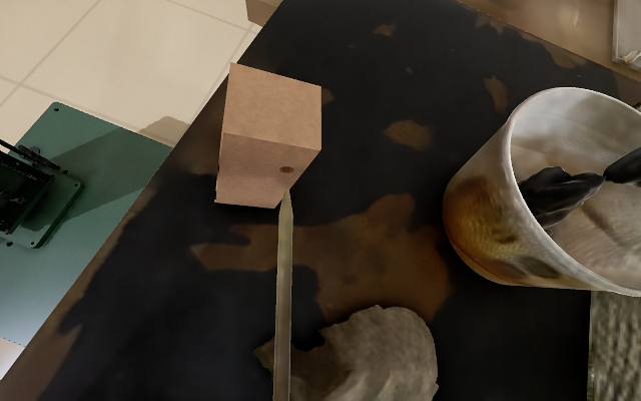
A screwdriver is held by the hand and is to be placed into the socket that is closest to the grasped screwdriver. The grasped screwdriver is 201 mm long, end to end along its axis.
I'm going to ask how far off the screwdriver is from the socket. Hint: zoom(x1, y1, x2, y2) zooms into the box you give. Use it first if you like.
zoom(250, 140, 360, 250)
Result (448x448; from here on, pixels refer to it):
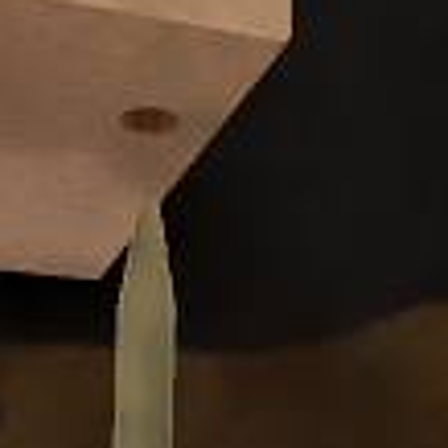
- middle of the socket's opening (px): [150, 121]
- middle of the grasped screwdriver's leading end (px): [149, 200]
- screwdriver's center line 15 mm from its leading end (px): [146, 332]
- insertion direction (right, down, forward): [0.00, -0.95, 0.32]
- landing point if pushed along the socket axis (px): [152, 104]
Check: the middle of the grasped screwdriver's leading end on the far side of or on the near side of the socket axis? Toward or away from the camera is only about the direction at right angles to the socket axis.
near side
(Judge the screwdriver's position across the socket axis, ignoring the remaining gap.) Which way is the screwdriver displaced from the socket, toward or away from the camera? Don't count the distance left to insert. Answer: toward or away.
toward
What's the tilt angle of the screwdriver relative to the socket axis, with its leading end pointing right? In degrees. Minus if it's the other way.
-1
